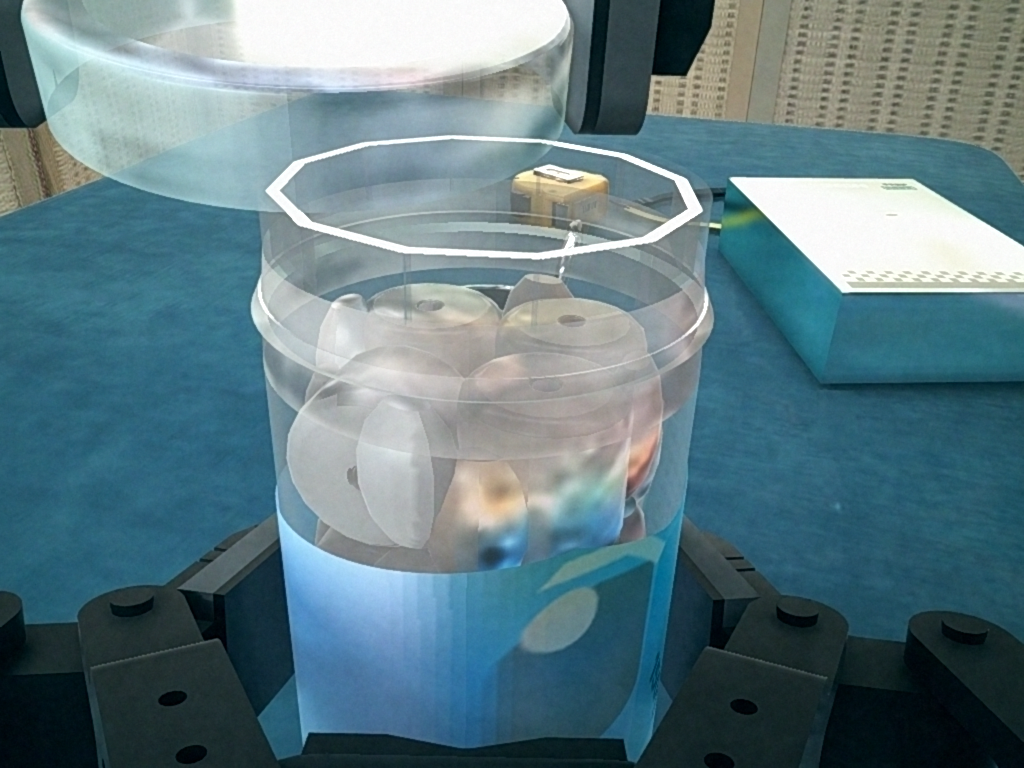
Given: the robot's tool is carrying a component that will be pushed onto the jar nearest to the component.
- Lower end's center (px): [318, 94]
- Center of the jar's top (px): [492, 181]
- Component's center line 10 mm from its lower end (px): [312, 1]
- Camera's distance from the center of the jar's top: 10.7 cm
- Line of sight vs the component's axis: 69.0°
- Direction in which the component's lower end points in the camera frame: [-0.08, 0.78, 0.62]
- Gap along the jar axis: 9.0 mm
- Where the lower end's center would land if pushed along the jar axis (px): [324, 174]
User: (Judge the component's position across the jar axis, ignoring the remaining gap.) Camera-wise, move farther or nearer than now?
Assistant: Nearer
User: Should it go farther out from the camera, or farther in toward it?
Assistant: Farther in toward the camera, 3.6 mm.
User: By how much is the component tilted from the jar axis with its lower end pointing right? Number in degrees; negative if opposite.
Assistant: -1.9
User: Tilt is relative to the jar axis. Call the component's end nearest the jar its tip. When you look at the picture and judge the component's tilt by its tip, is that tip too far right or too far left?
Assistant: The tip is too far left.
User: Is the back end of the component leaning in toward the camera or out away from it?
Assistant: toward
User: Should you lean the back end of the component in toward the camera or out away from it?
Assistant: away
